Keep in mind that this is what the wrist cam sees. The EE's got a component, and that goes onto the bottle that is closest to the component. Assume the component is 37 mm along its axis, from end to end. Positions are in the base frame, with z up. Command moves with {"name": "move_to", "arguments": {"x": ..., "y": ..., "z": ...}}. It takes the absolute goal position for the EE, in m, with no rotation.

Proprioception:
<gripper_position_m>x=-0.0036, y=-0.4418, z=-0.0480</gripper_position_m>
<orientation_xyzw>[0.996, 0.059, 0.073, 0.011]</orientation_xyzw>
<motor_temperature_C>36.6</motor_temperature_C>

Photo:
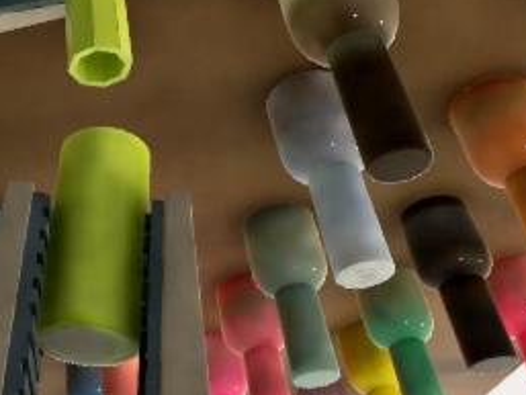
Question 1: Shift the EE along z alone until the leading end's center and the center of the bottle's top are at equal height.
{"name": "move_to", "arguments": {"x": -0.0036, "y": -0.4418, "z": -0.0660}}
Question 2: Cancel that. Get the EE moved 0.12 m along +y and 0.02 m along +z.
{"name": "move_to", "arguments": {"x": -0.0036, "y": -0.3218, "z": -0.0280}}
